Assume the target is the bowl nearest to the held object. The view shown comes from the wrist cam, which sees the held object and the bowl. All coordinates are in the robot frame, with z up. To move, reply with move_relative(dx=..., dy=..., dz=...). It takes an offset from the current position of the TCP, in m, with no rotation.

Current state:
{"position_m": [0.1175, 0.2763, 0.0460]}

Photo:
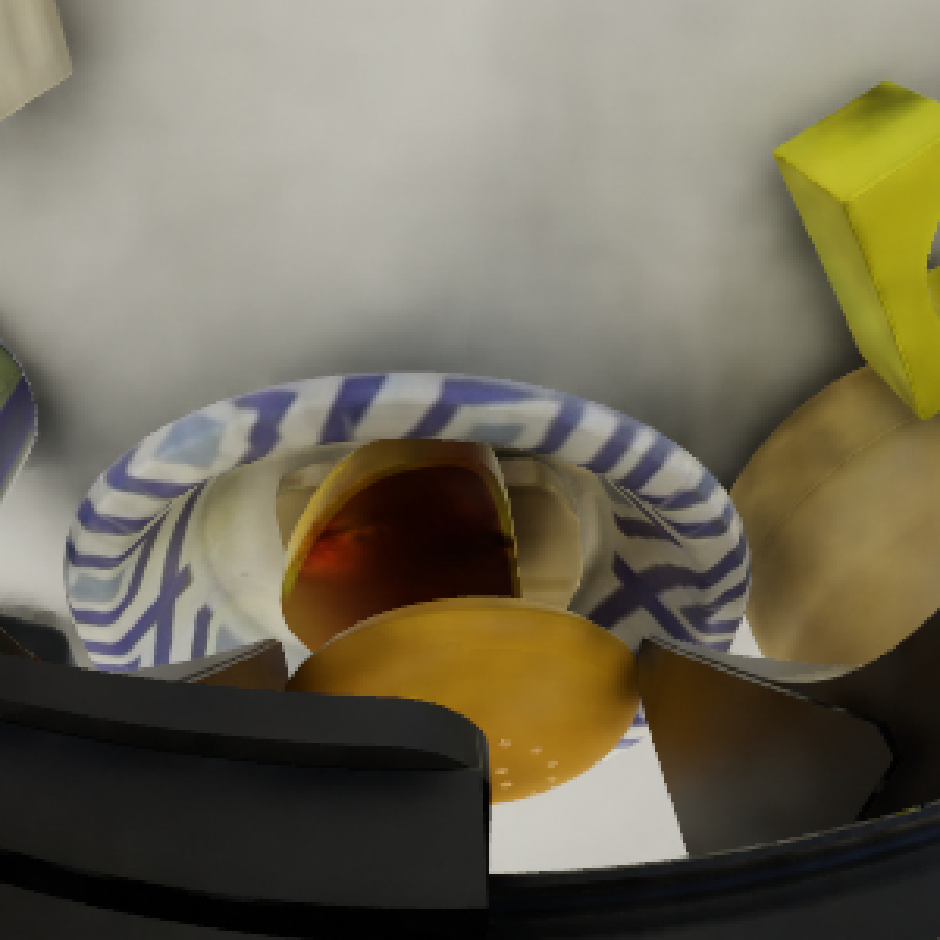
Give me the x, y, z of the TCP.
[0.1175, 0.2763, 0.0460]
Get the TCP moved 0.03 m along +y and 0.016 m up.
move_relative(dx=0.0000, dy=0.0300, dz=0.0160)
